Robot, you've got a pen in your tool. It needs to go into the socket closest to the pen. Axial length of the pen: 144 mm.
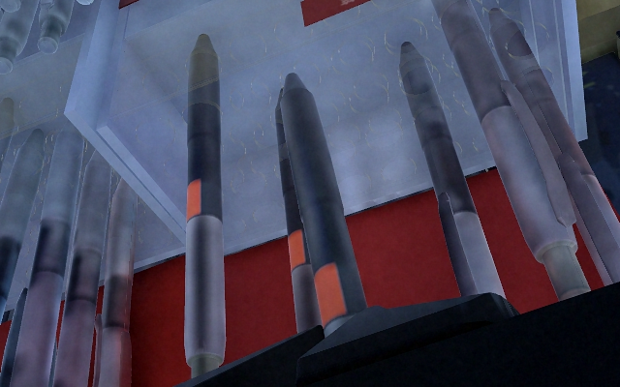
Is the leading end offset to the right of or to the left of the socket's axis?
Left
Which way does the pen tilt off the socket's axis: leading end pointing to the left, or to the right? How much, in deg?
3 degrees left
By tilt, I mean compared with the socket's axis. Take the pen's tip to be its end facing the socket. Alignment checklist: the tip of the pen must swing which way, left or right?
right
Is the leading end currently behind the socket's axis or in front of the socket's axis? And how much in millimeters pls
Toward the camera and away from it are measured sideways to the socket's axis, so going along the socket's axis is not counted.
5 mm in front
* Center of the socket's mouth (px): (300, 80)
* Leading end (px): (291, 76)
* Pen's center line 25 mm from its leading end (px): (303, 128)
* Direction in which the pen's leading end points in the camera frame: [-0.15, -0.70, 0.70]
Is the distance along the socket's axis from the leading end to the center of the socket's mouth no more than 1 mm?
No
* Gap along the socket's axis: 4 mm
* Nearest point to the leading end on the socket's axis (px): (301, 87)
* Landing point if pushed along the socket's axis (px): (290, 69)
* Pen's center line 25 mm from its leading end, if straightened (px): (298, 128)
